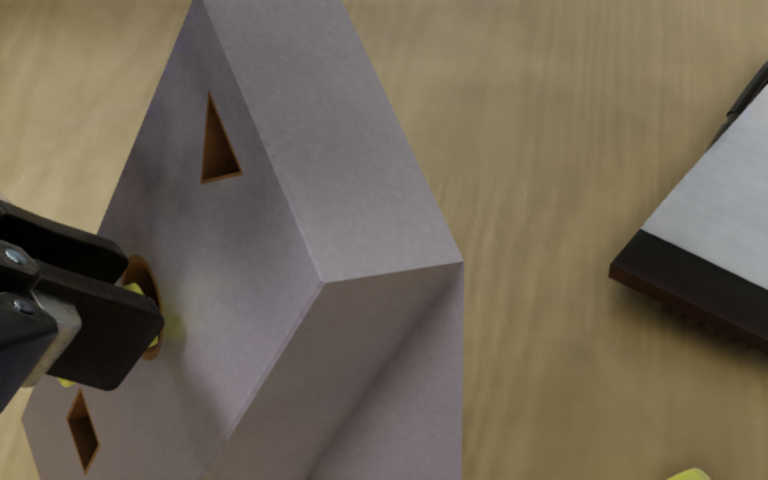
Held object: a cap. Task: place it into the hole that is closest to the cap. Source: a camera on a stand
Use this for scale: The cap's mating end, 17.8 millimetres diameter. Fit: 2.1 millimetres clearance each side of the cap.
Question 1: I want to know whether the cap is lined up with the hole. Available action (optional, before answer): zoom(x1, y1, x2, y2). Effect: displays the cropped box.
zoom(30, 180, 250, 400)
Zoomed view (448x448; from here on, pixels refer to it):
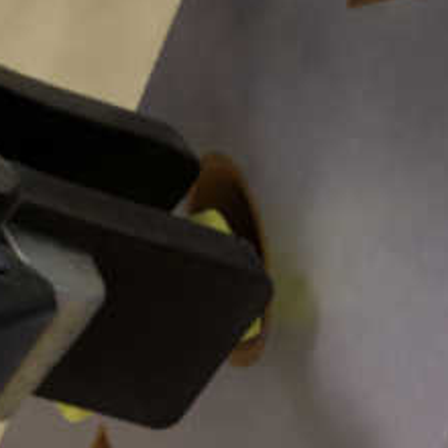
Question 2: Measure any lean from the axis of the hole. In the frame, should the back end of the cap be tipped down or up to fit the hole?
up
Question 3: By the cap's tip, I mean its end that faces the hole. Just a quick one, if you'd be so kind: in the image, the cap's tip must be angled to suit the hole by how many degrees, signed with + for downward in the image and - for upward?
+12°
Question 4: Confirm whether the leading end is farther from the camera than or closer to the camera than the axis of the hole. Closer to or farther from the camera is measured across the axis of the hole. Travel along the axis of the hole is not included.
Closer
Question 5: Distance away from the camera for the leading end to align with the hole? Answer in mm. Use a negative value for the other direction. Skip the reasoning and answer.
12
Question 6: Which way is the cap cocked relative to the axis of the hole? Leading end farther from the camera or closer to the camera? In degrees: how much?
9 deg closer
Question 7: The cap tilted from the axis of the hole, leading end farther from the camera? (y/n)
No
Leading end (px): (233, 271)
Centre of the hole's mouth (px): (227, 260)
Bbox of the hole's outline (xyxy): [190, 165, 265, 354]
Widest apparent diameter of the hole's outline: 192 px
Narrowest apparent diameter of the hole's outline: 70 px
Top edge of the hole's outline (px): (213, 165)
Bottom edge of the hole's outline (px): (242, 354)
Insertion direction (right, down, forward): [0.86, -0.12, 0.50]
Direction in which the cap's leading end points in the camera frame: [0.87, -0.33, 0.36]
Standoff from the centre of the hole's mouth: 4 mm
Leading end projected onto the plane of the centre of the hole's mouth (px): (269, 266)
